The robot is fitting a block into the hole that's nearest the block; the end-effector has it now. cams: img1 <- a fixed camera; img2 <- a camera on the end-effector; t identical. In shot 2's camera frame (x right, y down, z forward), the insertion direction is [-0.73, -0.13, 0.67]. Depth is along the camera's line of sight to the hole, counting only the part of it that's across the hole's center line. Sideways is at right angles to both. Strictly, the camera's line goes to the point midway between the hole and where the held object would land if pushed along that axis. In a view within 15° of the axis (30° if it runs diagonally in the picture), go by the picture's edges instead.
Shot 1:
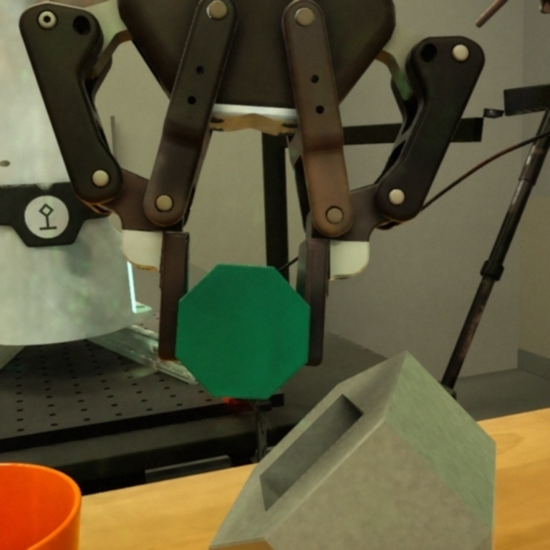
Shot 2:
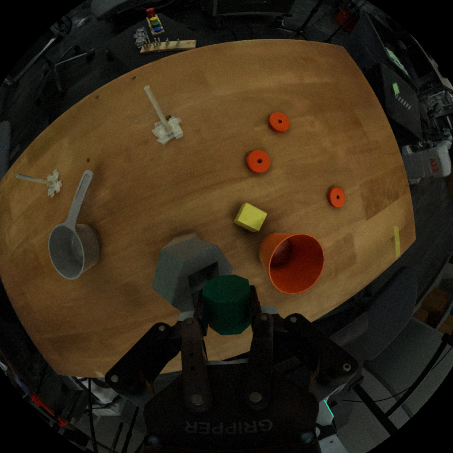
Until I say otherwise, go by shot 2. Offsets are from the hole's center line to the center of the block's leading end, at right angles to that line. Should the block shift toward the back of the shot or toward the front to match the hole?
Toward the back
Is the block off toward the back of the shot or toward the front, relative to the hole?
Toward the front
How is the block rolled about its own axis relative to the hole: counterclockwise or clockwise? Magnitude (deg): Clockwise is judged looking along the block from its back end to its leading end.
1° counterclockwise
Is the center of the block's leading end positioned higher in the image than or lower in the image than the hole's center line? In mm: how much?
6 mm lower
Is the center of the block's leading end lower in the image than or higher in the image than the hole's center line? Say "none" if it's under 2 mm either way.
lower
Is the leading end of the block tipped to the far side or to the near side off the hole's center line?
far side
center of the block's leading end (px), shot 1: (281, 373)
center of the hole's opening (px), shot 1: (307, 447)
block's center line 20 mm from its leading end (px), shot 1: (237, 325)
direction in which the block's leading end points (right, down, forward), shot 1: [0.68, 0.74, 0.04]
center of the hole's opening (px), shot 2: (206, 285)
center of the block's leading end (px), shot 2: (213, 296)
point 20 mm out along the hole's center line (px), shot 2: (219, 292)
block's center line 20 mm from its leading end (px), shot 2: (229, 305)
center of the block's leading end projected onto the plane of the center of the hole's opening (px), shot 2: (198, 287)
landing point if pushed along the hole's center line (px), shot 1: (332, 425)
